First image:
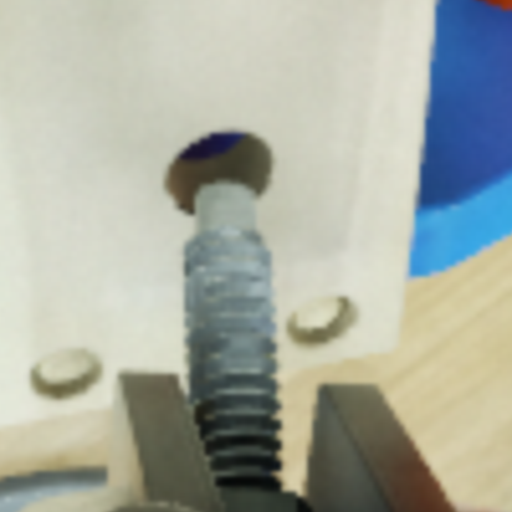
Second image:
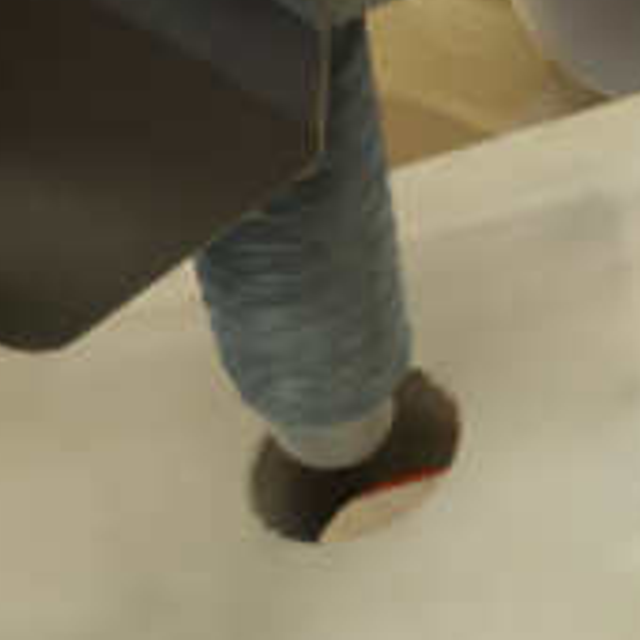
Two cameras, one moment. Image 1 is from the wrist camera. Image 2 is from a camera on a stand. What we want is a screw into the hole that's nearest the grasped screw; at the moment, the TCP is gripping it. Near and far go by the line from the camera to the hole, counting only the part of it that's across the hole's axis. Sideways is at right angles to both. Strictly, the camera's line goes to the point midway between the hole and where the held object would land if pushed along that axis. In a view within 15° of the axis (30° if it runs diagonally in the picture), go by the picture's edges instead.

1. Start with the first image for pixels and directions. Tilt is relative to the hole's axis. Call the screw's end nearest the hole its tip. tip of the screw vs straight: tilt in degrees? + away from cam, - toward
-11°

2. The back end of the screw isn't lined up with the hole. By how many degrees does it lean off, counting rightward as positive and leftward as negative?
-15°

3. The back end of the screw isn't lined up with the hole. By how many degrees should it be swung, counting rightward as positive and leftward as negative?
+15°

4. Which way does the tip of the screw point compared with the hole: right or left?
Right
